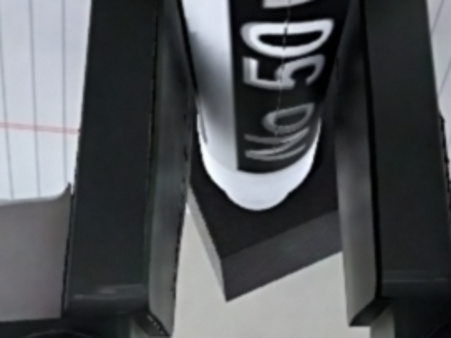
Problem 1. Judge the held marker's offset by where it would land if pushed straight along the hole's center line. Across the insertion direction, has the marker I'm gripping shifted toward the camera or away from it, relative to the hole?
It has shifted toward the camera.
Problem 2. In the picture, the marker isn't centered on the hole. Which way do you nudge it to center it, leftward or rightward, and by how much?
Rightward, 2.9 mm
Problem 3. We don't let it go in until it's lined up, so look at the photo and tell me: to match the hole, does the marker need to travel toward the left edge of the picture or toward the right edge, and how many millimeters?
Toward the right edge, 2.9 mm
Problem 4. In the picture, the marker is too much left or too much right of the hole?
Too much left
